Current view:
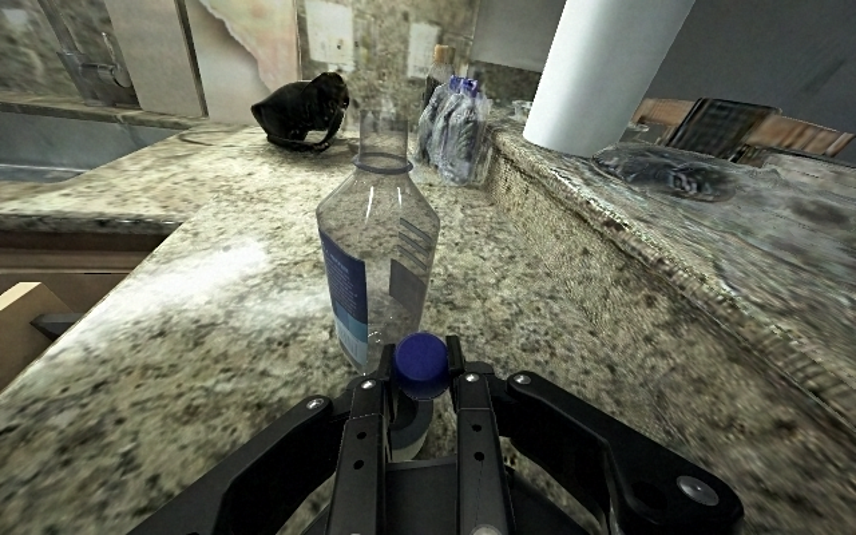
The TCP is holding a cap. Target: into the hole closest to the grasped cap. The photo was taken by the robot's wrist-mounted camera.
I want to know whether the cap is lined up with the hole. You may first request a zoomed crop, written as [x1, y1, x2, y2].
[340, 320, 500, 480]
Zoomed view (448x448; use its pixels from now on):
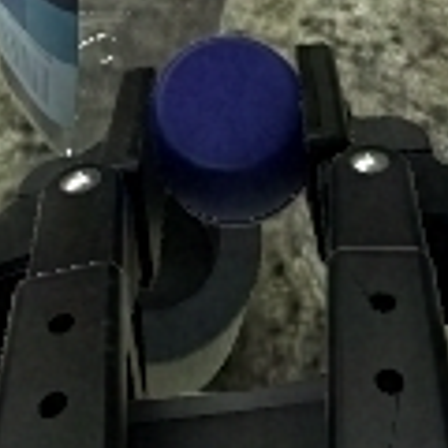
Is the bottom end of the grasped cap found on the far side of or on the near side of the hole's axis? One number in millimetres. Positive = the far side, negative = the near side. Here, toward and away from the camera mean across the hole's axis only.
2.8
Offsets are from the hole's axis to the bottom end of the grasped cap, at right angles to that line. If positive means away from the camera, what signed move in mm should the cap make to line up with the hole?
-2.8 mm
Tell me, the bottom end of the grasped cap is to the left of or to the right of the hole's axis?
right
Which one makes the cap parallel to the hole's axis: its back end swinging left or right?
right
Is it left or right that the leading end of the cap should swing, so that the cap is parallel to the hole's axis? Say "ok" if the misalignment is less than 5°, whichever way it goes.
left
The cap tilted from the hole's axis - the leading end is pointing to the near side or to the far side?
far side
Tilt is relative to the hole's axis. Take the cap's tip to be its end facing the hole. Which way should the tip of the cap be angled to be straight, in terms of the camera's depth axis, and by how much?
Toward the camera, 8°
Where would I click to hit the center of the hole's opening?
[150, 232]
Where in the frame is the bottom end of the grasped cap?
[236, 149]
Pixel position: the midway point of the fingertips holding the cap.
[233, 104]
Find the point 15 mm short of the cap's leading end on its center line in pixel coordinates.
[233, 115]
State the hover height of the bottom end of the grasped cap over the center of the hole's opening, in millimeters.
36.4
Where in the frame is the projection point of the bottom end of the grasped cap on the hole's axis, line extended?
[160, 148]
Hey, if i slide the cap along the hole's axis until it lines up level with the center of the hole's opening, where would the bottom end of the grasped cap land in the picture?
[216, 232]
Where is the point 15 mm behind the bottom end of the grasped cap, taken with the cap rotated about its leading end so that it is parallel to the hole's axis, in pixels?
[247, 107]
